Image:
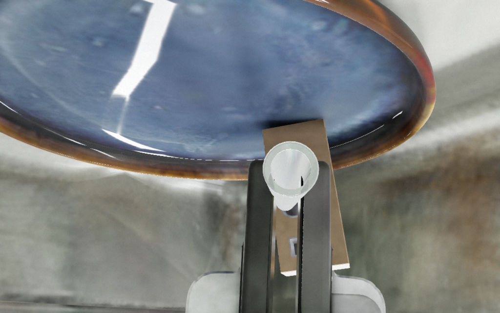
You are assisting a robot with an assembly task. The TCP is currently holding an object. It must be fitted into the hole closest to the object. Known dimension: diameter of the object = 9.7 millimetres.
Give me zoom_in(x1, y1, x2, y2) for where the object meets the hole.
zoom_in(240, 150, 340, 250)
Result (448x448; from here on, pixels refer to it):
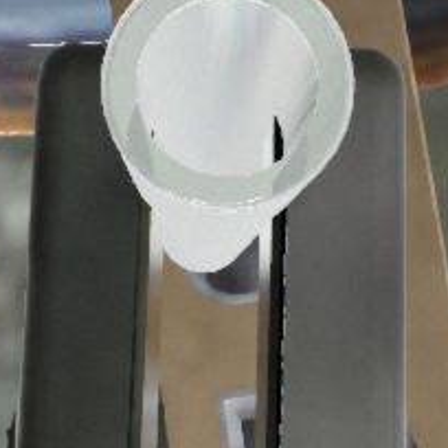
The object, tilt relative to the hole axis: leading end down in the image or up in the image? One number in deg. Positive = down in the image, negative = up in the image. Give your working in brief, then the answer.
Leading end at (202, 228)
50 mm back along its center line: (206, 208)
If it were straight, that would be at (129, 106)
The difference has a component of 102.1 px down in the image
At about 10.89 px/mm, that's 102.1 / 10.89 = 9.4 mm
Its back end leans asin(9.4 / 50) = 11° that way, so its leading end points up in the image
Answer: -11
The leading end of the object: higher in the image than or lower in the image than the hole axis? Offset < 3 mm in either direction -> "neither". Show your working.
Leading end at (202, 228), hole at (237, 244)
Gap along the axis ≈ 8.3 mm
Pushed straight in, it lands at (212, 243)
Its miss has a component of 1.9 px up in the image
Scale that way ≈ 8.6 px/mm
Offset = 1.9 / 8.6 = 0.2 mm
Answer: neither
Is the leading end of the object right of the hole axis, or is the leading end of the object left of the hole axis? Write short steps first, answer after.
Leading end at (202, 228), hole at (237, 244)
Gap along the axis ≈ 8.3 mm
Pushed straight in, it lands at (212, 243)
Its miss has a component of 25.1 px left
Scale that way ≈ 8.73 px/mm
Offset = 25.1 / 8.73 = 2.9 mm
Answer: left
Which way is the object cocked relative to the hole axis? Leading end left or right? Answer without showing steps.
left
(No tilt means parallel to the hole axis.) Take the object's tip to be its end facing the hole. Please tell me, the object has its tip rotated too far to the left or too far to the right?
Too far to the left.
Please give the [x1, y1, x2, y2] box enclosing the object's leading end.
[159, 184, 246, 272]
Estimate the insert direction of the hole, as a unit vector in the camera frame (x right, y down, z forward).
[0.20, 0.30, 0.93]
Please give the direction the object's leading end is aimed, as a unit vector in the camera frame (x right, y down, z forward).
[0.07, 0.12, 0.99]
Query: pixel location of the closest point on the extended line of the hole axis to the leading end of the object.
(228, 229)
